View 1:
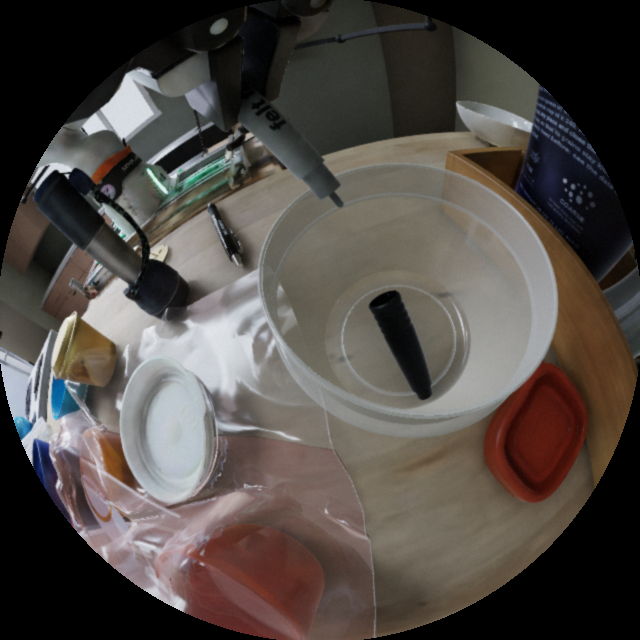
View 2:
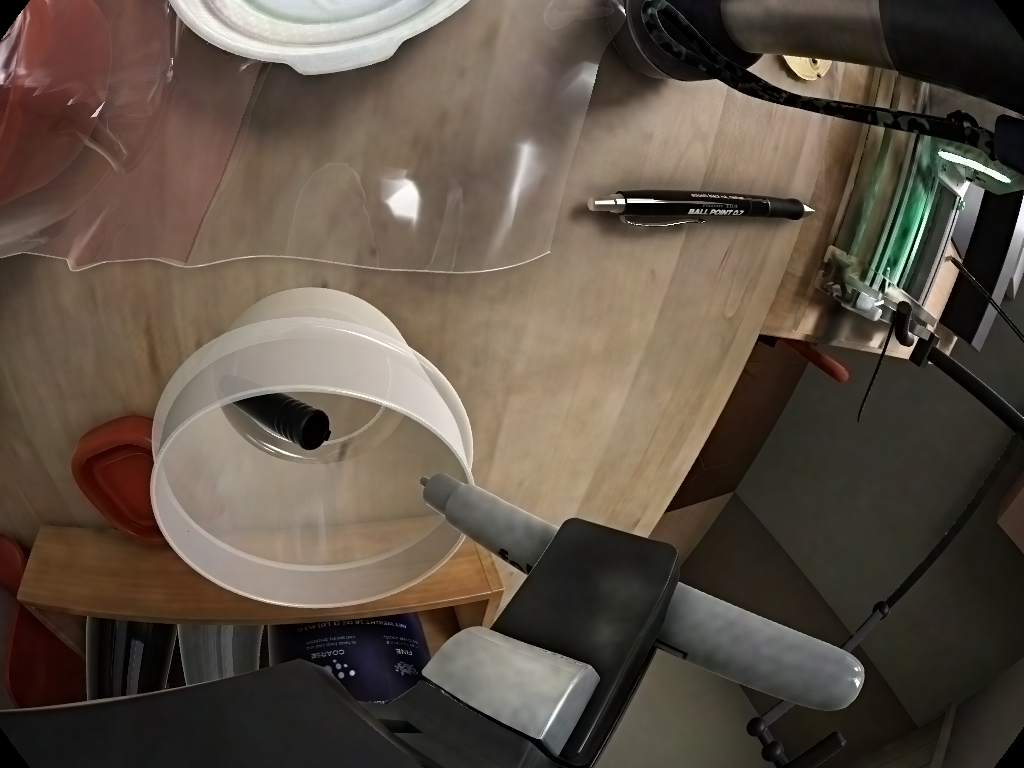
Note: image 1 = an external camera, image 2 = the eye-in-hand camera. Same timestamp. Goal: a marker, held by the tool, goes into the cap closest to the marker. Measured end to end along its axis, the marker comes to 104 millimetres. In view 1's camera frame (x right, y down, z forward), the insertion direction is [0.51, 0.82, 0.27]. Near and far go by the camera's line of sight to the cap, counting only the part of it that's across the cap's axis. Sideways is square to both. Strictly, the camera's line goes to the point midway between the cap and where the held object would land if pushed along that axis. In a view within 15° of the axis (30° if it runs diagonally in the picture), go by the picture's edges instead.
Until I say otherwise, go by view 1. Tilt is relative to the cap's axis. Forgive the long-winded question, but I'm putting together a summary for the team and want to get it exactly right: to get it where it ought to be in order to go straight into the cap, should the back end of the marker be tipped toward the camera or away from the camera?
Away

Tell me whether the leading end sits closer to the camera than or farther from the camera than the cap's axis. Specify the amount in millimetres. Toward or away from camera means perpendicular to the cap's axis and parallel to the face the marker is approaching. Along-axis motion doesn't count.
4.3 mm farther

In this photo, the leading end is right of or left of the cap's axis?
right

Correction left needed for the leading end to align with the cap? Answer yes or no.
yes

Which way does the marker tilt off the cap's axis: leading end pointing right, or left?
right

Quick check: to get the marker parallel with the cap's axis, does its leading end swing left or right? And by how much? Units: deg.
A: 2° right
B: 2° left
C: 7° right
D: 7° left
D

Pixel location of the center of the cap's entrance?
[383, 298]

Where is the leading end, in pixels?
[342, 207]

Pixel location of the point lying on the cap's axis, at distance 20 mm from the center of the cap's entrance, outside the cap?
[357, 248]

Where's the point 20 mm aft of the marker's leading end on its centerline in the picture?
[305, 163]

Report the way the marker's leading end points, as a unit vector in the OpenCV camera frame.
[0.62, 0.56, 0.55]

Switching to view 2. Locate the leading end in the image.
[421, 479]

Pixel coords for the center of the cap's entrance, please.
[315, 431]

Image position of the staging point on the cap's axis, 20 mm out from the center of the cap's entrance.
[366, 455]

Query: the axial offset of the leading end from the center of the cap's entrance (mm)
35.1

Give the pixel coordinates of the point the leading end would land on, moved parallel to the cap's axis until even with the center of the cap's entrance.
[325, 435]

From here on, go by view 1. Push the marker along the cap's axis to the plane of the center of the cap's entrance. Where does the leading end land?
[388, 291]
